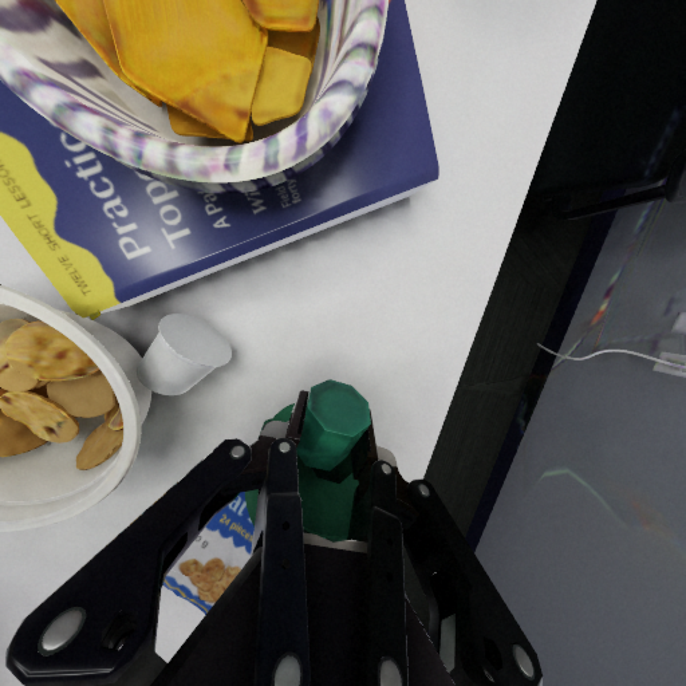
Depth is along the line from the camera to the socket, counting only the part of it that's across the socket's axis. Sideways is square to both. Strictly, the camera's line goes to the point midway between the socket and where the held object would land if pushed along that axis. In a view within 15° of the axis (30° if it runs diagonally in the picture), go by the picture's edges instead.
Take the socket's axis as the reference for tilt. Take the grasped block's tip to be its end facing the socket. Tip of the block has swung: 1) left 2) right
2
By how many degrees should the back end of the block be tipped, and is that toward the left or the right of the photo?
4.6°, toward the right.
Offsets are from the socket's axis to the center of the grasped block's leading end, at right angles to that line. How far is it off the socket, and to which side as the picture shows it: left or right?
9.9 mm to the left
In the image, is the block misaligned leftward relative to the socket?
Yes
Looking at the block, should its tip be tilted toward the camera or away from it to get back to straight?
toward
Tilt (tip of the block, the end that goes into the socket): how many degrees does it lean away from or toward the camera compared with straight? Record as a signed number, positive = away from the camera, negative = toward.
8.3°
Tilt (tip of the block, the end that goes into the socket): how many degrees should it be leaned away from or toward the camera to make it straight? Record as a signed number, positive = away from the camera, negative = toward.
-8.3°
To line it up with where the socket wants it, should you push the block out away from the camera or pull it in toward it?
Push out
